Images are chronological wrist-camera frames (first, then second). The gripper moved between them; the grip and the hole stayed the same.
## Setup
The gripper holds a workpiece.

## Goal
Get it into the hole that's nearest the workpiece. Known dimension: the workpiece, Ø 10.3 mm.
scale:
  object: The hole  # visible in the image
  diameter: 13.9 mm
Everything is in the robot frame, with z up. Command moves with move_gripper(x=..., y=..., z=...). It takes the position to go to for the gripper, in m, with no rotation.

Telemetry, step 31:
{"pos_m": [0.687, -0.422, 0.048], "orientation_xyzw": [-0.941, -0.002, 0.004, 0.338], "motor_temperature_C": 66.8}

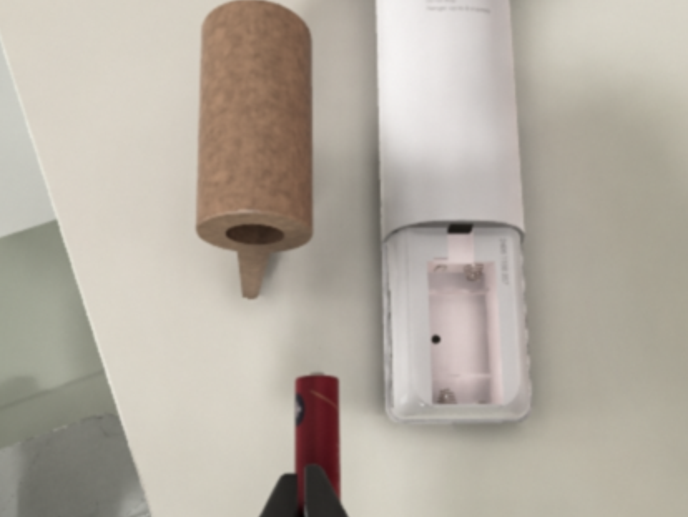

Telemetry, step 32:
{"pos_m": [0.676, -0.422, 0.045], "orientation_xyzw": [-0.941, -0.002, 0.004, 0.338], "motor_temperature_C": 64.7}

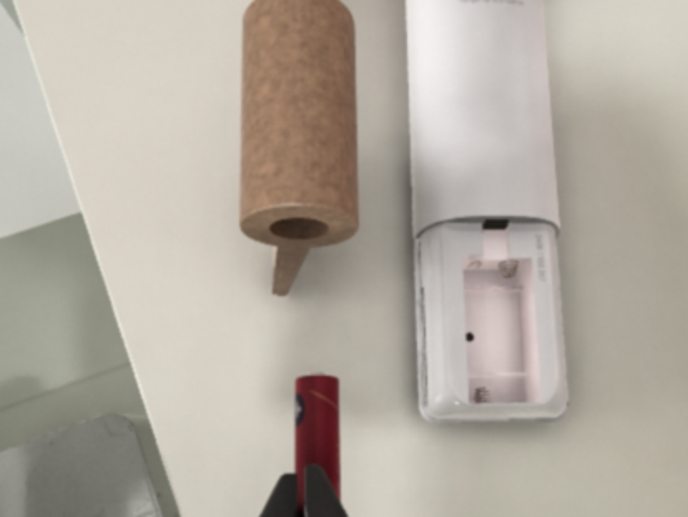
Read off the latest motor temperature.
64.7 C

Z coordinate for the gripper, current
0.045 m

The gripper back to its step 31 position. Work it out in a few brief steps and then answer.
Now at [0.676, -0.422, 0.045]
Move by [0.011, 0.000, 0.003]
x: 0.676 + 0.011 = 0.687
y: -0.422 + 0.000 = -0.422
z: 0.045 + 0.003 = 0.048
Answer: move_gripper(x=0.687, y=-0.422, z=0.048)
